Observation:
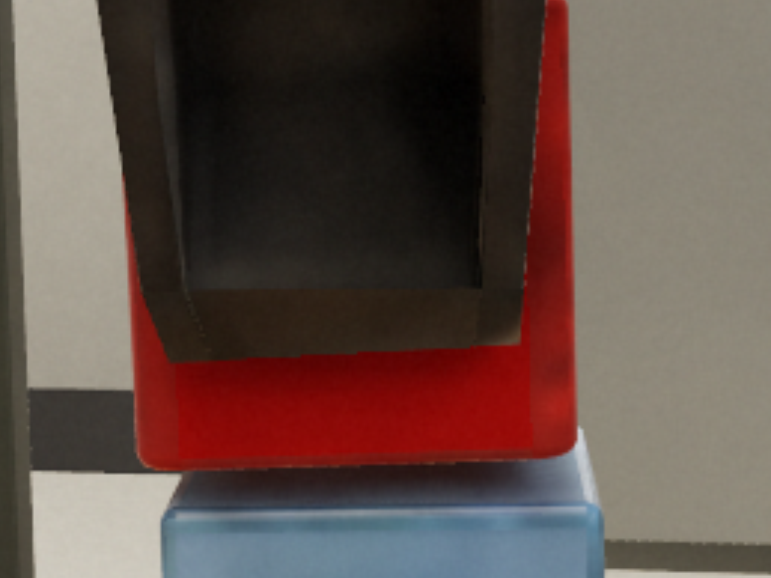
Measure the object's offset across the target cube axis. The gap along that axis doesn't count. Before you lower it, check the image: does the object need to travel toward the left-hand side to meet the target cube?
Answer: No
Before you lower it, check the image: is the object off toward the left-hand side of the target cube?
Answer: Yes
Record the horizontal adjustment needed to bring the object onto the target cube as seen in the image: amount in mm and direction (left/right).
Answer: 1.7 mm right
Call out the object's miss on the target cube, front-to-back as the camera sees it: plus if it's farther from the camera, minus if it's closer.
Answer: +1.9 mm
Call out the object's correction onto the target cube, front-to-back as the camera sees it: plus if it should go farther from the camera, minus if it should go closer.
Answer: -1.9 mm
